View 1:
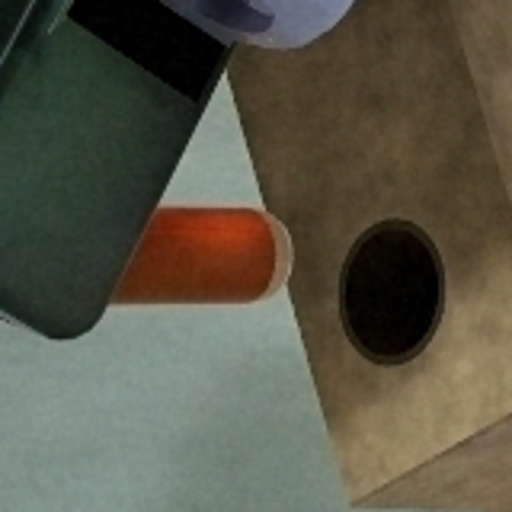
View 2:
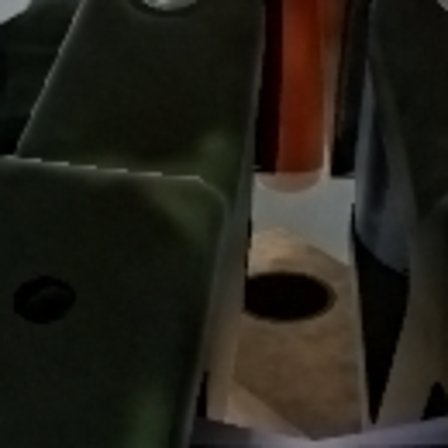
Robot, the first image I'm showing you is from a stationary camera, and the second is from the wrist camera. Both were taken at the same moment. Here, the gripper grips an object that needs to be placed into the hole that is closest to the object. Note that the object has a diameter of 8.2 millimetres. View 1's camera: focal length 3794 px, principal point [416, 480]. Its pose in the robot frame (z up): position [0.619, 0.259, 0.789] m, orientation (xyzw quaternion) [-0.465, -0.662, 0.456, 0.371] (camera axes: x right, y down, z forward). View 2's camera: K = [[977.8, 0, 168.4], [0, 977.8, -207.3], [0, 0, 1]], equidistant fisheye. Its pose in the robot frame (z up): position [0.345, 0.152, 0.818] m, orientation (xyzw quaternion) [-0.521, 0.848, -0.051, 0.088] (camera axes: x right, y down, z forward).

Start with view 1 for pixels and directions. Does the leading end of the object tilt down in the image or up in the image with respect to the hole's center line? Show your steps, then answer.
Leading end at [264, 255]
10 mm back along its center line: [177, 255]
If it were straight, that would be at [179, 248]
The difference has a component of 7.9 px down in the image
At about 12.0 px/mm, that's 7.9 / 12.0 = 0.7 mm
Its tail end leans asin(0.7 / 10) = 4° that way, so its leading end points up in the image
So: up
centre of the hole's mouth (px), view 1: [391, 292]
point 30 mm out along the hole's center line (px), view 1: [143, 271]
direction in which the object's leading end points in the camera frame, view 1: [0.70, -0.04, 0.71]
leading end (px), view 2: [287, 182]
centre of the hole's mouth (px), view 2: [282, 295]
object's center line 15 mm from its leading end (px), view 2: [294, 57]
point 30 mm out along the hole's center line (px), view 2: [294, 68]
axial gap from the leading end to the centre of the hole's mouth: 16.7 mm
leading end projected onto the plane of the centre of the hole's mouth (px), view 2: [280, 304]
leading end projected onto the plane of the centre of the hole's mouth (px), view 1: [398, 267]
